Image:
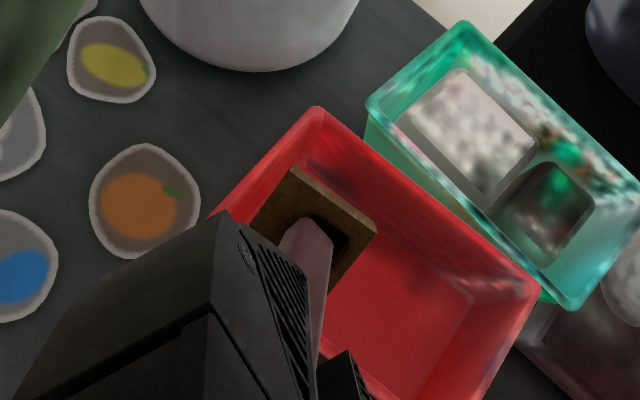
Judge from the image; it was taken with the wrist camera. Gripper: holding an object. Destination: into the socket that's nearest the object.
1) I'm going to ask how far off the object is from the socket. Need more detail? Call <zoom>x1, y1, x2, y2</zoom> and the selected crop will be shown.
<zoom>240, 180, 390, 330</zoom>
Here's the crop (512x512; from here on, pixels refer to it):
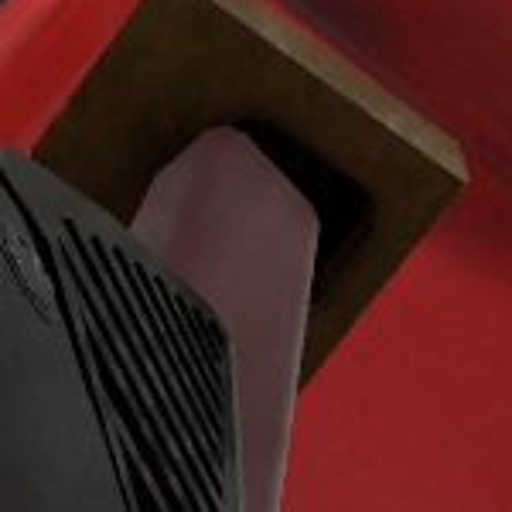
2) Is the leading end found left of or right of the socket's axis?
Left
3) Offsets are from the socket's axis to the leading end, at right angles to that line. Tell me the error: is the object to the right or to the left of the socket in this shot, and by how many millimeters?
To the left, 5.2 millimeters
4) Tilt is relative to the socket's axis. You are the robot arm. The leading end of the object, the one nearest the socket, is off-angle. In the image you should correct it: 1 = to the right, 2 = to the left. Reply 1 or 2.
2
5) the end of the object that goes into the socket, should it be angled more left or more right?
left
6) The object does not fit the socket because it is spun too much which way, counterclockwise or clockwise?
clockwise
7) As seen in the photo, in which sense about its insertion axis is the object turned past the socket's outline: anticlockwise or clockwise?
clockwise
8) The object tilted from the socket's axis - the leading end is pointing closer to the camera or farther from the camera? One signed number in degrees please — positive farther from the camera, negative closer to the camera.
0
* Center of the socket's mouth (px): (273, 215)
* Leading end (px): (232, 209)
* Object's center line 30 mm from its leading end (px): (207, 290)
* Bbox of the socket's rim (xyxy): [167, 119, 378, 308]
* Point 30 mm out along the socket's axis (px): (265, 298)
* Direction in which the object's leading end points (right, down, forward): [0.07, -0.22, 0.97]
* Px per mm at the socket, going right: 7.8
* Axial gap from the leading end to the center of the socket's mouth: 0.5 mm
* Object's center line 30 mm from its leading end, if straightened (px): (218, 292)
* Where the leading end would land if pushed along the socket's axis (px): (233, 208)
